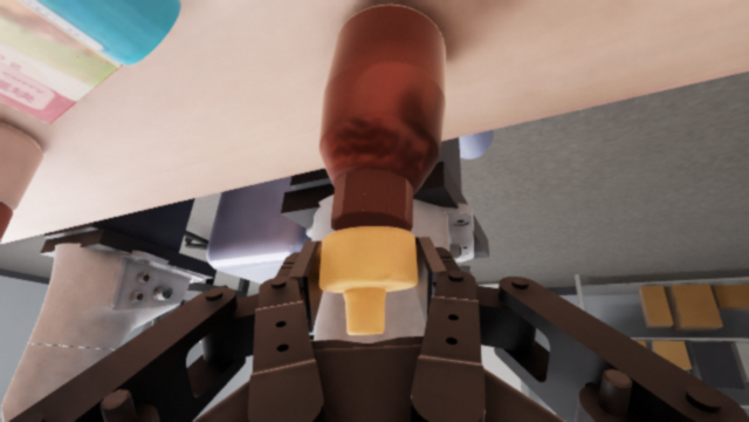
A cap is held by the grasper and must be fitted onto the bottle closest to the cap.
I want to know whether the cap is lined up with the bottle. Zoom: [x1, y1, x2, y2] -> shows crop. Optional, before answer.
[280, 150, 490, 360]
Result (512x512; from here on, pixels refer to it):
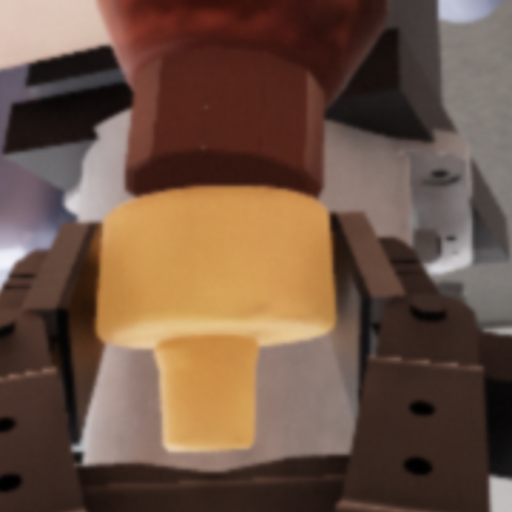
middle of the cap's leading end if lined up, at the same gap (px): (220, 208)
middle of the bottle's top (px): (221, 189)
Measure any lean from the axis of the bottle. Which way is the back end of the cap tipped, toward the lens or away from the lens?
Away from the lens
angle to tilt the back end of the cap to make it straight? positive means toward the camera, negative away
+5.1°
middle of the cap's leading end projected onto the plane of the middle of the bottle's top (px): (217, 196)
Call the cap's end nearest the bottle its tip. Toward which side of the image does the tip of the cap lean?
Left
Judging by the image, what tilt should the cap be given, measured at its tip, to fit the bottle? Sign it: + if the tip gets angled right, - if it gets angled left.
6.0°
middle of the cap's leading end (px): (216, 215)
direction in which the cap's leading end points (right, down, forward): [-0.04, -0.95, 0.32]
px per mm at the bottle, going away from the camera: 2.1
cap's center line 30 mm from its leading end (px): (222, 390)
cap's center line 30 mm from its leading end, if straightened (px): (204, 388)
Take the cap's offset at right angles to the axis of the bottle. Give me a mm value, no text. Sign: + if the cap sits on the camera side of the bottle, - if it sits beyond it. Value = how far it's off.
-3
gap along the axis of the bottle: 4 mm
